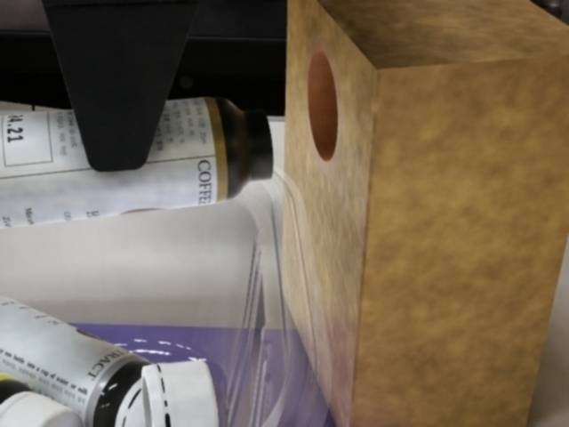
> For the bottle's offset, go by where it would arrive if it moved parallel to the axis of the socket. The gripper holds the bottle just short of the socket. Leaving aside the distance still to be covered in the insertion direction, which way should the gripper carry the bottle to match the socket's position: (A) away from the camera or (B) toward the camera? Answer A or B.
A
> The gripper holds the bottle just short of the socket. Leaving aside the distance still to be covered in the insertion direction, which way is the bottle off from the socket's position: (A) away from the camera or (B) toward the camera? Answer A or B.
B
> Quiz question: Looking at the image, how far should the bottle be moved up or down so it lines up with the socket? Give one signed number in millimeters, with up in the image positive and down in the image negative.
+7.8 mm
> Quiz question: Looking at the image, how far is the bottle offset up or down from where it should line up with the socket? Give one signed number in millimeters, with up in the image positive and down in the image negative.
-7.8 mm
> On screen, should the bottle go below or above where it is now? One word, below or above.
above
